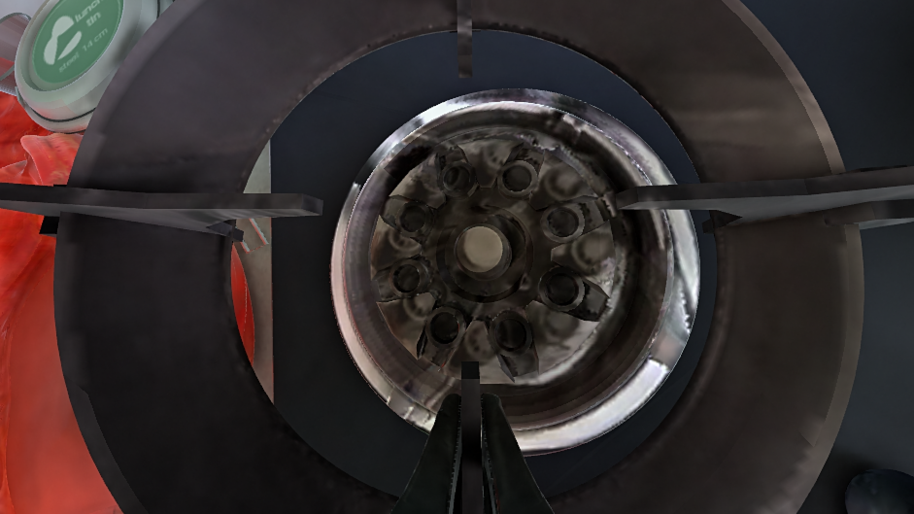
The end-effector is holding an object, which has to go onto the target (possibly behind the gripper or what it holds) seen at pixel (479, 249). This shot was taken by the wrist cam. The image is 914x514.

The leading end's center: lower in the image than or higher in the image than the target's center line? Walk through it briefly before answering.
Leading end at (468, 233), target at (479, 249)
Gap along the axis ≈ 35.1 mm
Pushed straight on, it lands at (480, 245)
Its miss has a component of 3.6 px up in the image
Scale that way ≈ 1.76 px/mm
Offset = 3.6 / 1.76 = 2.0 mm
So: Higher
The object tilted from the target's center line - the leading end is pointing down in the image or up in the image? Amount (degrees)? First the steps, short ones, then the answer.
Leading end at (468, 233)
50 mm back along its center line: (467, 195)
If it were straight, that would be at (436, 200)
The difference has a component of 3.1 px up in the image
At about 3.32 px/mm, that's 3.1 / 3.32 = 0.9 mm
Its tail end leans asin(0.9 / 50) = 1° that way, so its leading end points down in the image
So: Down, 1 degree
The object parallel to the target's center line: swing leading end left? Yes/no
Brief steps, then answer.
Leading end at (468, 233)
50 mm back along its center line: (467, 195)
If it were straight, that would be at (436, 200)
The difference has a component of 30.5 px right
At about 3.37 px/mm, that's 30.5 / 3.37 = 9.1 mm
Its tail end leans asin(9.1 / 50) = 10° that way, so its leading end points left
So: No
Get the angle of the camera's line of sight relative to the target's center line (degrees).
12 degrees
